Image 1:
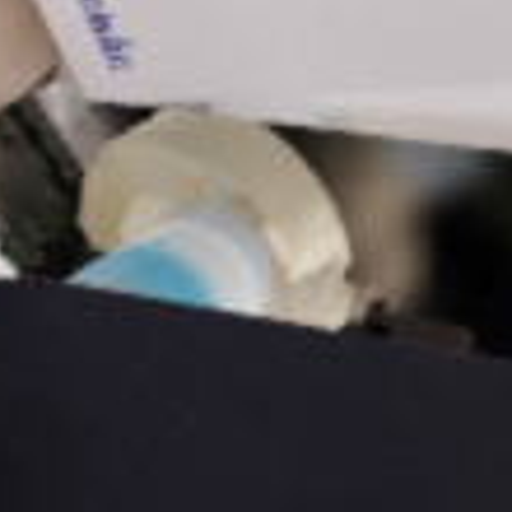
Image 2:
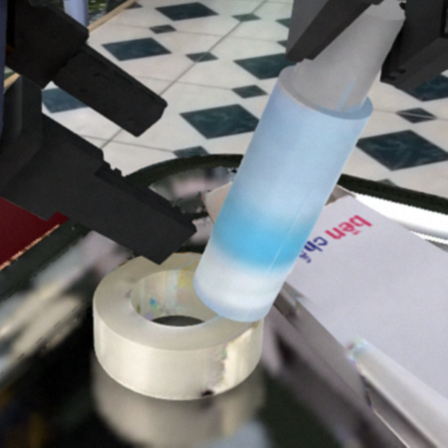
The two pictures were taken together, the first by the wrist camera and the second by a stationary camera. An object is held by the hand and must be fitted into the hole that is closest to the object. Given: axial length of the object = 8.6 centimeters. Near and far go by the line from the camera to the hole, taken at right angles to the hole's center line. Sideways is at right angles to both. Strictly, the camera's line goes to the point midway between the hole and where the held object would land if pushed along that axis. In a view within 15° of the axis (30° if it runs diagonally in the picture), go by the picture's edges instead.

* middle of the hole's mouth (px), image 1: [181, 269]
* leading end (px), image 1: [209, 272]
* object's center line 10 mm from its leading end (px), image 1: [180, 293]
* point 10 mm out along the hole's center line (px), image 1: [142, 297]
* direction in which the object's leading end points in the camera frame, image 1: [0.46, -0.18, 0.87]
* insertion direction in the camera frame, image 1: [0.65, -0.36, 0.67]
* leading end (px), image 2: [231, 291]
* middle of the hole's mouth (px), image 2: [177, 297]
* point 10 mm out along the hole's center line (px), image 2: [178, 266]
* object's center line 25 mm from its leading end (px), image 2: [265, 219]
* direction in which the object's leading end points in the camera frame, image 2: [-0.23, 0.79, 0.57]
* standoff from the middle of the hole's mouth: 10 mm
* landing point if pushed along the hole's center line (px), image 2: [230, 321]
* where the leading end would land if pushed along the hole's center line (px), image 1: [246, 245]
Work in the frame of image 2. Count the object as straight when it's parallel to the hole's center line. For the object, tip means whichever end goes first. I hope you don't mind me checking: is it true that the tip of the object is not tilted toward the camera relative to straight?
Yes
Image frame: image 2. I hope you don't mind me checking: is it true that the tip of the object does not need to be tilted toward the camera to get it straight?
No
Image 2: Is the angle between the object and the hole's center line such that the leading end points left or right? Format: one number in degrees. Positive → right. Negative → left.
-16.7
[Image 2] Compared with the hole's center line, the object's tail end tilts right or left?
right
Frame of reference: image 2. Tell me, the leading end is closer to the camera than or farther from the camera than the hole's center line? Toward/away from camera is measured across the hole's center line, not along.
closer
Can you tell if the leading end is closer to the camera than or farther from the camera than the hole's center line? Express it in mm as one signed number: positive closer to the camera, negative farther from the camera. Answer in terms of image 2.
+10
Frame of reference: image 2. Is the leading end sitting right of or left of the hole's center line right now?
right
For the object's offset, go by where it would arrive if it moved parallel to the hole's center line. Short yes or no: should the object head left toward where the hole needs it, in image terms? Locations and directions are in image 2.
Yes
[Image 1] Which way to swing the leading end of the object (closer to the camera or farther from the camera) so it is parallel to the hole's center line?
closer
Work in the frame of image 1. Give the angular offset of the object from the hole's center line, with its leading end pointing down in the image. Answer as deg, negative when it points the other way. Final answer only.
+0.6
